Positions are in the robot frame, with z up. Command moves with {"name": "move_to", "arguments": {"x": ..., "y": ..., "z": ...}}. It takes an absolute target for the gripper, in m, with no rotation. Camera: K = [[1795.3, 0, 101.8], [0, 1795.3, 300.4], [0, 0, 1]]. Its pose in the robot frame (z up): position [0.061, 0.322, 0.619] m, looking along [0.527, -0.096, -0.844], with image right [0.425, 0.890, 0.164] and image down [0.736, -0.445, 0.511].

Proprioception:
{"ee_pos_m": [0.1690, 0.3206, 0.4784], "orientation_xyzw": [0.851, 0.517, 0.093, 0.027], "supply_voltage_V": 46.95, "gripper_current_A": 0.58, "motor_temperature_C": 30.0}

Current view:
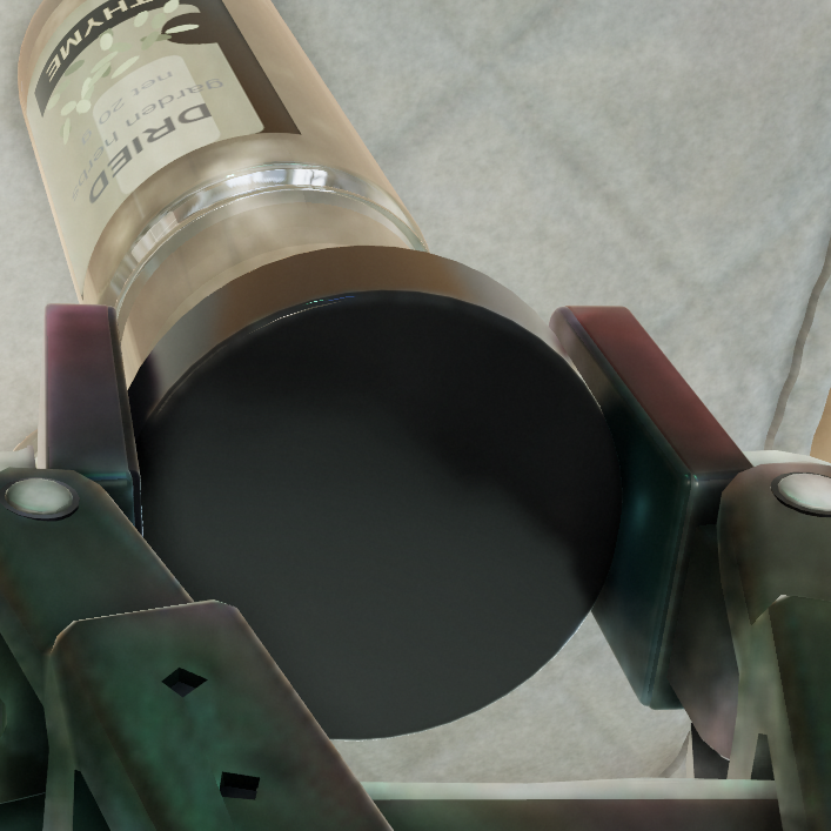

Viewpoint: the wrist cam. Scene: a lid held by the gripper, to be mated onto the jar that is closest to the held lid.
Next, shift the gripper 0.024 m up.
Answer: {"name": "move_to", "arguments": {"x": 0.1690, "y": 0.3206, "z": 0.5024}}
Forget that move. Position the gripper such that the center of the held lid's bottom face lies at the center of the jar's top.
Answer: {"name": "move_to", "arguments": {"x": 0.1800, "y": 0.3192, "z": 0.4500}}
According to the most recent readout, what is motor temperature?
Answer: 30.0 C
